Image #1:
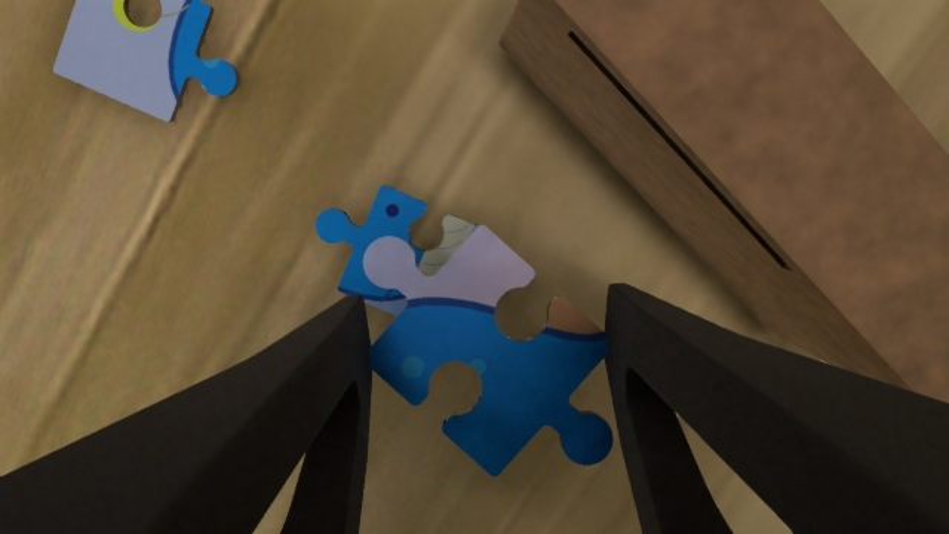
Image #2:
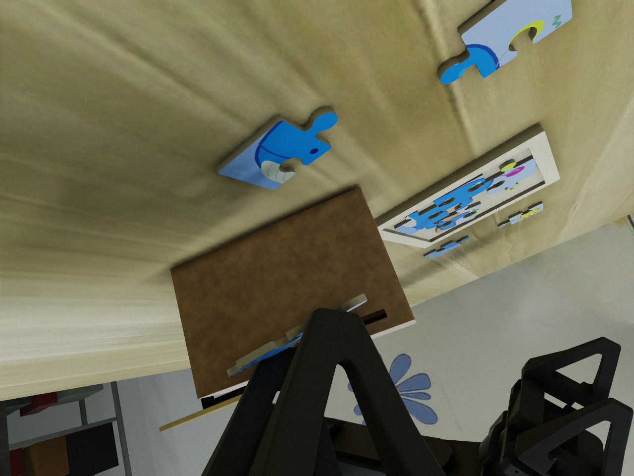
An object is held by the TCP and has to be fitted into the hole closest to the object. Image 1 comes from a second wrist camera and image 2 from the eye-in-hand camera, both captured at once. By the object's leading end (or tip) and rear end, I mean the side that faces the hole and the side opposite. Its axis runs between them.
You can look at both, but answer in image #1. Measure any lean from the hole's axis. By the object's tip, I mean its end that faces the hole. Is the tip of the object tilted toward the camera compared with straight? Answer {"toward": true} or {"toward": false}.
{"toward": false}
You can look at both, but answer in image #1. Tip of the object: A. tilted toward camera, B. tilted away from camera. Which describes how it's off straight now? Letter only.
B
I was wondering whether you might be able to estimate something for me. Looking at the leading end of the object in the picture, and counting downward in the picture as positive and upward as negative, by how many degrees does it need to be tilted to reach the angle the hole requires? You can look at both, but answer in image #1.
+3.9°
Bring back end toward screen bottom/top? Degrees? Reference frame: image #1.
Toward screen top, 3.9°
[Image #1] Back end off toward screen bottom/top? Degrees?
Toward screen bottom, 3.9°
